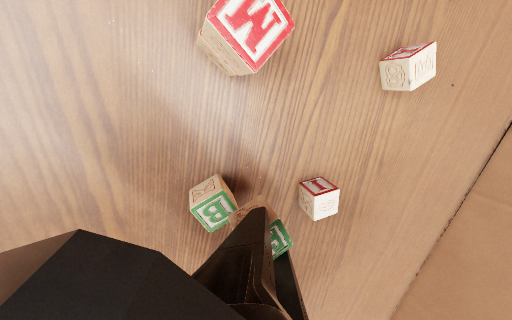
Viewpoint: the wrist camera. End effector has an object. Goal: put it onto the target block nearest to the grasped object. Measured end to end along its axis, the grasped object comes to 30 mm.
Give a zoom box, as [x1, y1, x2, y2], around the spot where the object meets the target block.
[140, 100, 320, 280]
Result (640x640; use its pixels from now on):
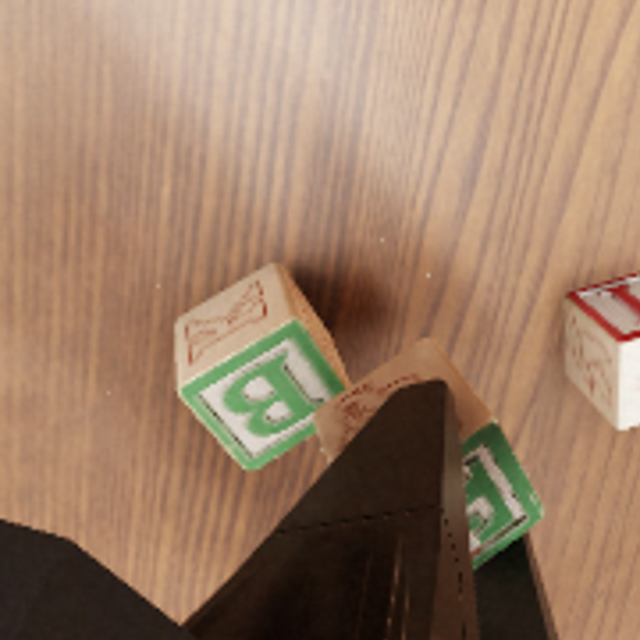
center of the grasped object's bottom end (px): (399, 417)
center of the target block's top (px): (272, 399)
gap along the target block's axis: 11.4 mm
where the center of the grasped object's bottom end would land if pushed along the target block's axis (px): (384, 386)
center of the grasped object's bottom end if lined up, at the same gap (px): (280, 433)

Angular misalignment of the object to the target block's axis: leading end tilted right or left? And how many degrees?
left, 3 deg

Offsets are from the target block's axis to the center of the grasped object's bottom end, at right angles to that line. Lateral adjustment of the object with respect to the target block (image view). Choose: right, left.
Left

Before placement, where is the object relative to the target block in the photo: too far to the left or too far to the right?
It's too far to the right.

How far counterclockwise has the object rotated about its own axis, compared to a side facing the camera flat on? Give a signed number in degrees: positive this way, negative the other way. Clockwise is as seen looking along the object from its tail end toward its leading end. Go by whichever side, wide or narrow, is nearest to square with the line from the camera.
+2

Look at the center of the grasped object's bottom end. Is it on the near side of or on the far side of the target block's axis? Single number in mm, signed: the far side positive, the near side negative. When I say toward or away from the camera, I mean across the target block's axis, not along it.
+8.8

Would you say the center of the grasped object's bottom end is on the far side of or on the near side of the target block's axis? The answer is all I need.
far side
